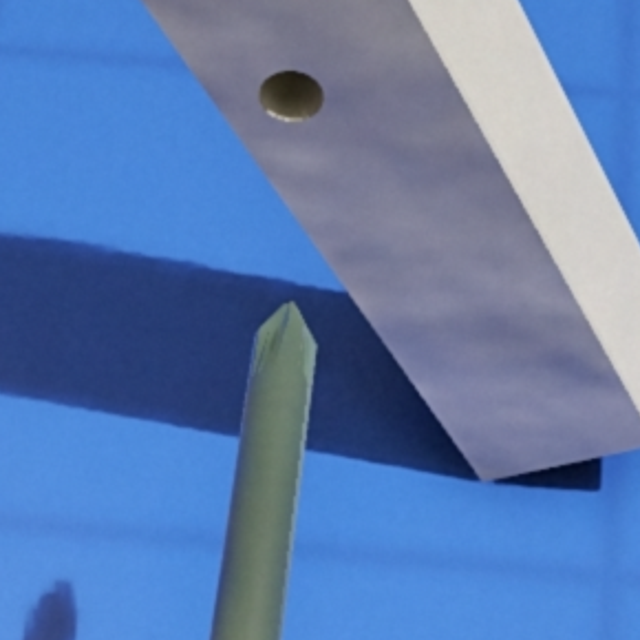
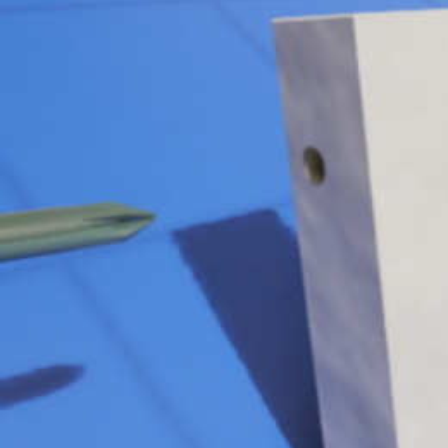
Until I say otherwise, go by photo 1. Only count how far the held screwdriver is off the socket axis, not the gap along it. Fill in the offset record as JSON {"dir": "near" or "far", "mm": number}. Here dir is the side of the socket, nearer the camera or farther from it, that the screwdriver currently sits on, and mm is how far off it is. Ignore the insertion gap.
{"dir": "far", "mm": 0.6}
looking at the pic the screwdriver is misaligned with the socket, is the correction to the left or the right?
to the left
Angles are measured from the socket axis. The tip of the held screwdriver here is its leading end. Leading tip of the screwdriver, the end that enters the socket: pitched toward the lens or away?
Away
